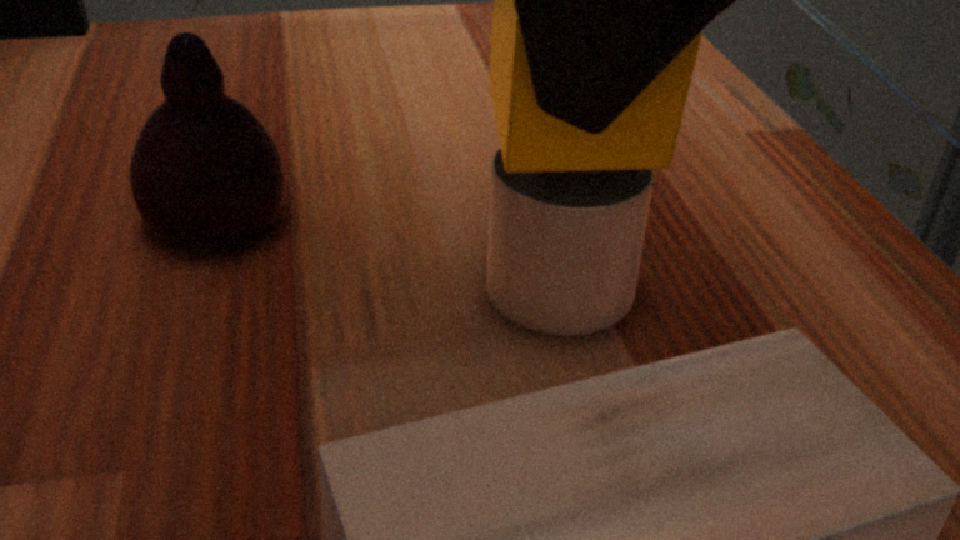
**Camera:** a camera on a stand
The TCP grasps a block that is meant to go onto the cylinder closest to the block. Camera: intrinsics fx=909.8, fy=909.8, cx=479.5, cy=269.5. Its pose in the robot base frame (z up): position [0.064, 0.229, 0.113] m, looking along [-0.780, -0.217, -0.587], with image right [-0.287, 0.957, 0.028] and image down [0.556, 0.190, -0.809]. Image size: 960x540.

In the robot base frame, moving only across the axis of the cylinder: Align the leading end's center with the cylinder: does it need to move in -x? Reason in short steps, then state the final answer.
Move right ≈ 0.3 mm, along [-0.16, 0.99, 0.00]
Move away from the camera ≈ -2.3 mm, along [-0.99, -0.16, 0.00]
x: 0.3 × -0.16 + -2.3 × -0.99 = 2.2 mm
Answer: No

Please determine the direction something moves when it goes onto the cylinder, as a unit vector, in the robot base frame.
[0.00, 0.00, -1.00]

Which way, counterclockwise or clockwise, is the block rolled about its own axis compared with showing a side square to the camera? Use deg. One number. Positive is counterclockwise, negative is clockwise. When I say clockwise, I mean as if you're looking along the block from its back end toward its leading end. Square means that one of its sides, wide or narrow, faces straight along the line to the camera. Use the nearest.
14

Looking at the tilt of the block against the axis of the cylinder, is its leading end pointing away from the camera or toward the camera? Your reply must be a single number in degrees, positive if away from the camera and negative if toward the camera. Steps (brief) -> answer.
If it were straight, the block would be seen about 63° from end-on
It's seen about 55° from end-on
Its back end leans 63 - 55 = 8° toward the camera, so its leading end points away from the camera
Answer: 8

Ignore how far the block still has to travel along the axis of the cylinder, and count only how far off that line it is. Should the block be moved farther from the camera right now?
No

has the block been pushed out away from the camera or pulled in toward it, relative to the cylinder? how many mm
pushed out away from the camera, 2.3 mm

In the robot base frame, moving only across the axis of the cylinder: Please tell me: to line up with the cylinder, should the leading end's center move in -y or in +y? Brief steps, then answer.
Move right ≈ 0.3 mm, along [-0.16, 0.99, 0.00]
Move away from the camera ≈ -2.3 mm, along [-0.99, -0.16, 0.00]
y: 0.3 × 0.99 + -2.3 × -0.16 = 0.7 mm
Answer: +y

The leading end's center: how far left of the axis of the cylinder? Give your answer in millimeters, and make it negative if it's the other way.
0.3

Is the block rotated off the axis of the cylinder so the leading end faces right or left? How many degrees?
2° left

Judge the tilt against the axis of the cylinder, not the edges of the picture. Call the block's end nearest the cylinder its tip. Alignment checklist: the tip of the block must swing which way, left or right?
right

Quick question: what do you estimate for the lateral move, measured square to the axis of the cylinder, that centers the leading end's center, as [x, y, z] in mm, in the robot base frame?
[2.2, 0.7, 0.0]
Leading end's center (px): (574, 124)
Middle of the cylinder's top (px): (572, 165)
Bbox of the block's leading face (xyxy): [488, 80, 670, 175]
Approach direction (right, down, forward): [-0.03, 0.81, 0.59]
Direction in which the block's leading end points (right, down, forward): [-0.04, 0.71, 0.70]

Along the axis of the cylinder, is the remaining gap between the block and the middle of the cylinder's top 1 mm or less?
No
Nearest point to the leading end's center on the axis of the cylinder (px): (576, 130)
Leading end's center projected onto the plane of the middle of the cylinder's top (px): (571, 159)
